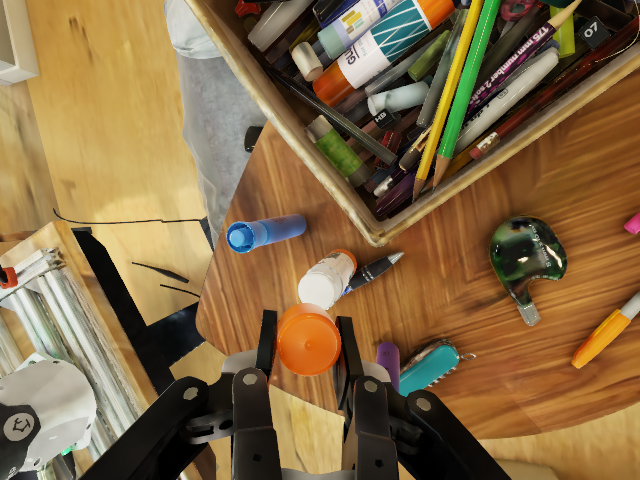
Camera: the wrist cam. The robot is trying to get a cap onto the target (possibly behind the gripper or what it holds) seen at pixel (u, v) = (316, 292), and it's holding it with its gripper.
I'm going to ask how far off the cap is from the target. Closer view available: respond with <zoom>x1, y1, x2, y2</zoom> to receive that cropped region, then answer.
<zoom>230, 210, 390, 370</zoom>
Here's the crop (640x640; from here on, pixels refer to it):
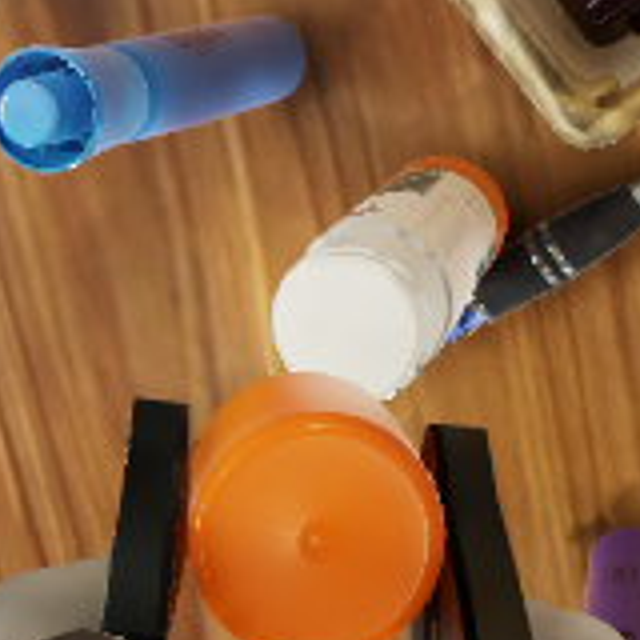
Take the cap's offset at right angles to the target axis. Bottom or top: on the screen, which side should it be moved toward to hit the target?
top
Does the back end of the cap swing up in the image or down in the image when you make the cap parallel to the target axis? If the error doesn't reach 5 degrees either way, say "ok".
Down
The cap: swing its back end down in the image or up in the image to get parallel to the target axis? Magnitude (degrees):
Down, 7 degrees
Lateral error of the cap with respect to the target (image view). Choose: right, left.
Right
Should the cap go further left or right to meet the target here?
left
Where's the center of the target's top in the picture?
(345, 331)
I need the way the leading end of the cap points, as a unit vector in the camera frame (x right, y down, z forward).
[-0.14, 0.00, 0.99]
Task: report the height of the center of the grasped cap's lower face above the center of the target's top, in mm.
37.4 mm
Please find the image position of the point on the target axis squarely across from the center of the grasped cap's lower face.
(281, 410)
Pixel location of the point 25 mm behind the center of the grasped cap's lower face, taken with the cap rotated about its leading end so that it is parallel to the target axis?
(245, 568)
